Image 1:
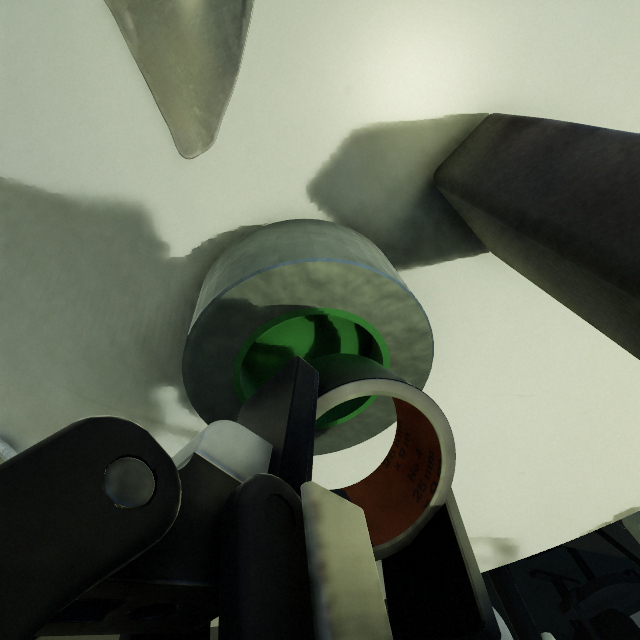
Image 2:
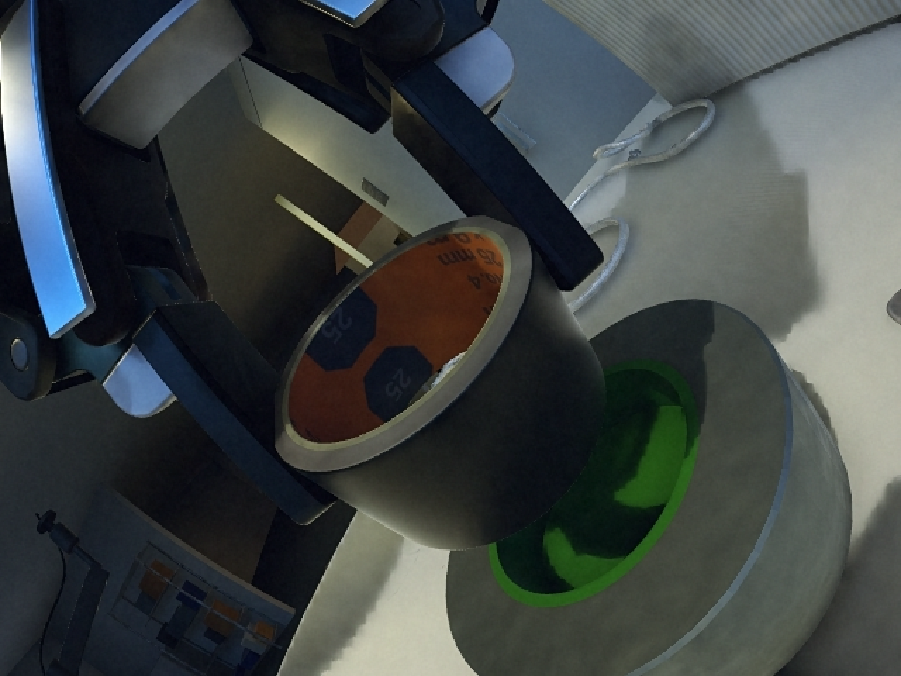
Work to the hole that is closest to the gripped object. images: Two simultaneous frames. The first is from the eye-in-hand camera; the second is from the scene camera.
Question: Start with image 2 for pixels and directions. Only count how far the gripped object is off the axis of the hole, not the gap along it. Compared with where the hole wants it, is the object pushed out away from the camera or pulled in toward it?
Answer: Pulled in
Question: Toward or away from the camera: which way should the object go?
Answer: Away from the camera
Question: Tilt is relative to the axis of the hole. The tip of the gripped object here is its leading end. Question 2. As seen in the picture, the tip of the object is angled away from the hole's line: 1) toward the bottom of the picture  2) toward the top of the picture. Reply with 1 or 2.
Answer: 1
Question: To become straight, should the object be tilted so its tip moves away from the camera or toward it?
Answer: It should be tilted so its tip moves toward the camera.
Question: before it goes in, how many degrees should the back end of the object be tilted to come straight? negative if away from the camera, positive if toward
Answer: -23°
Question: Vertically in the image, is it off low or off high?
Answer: Low
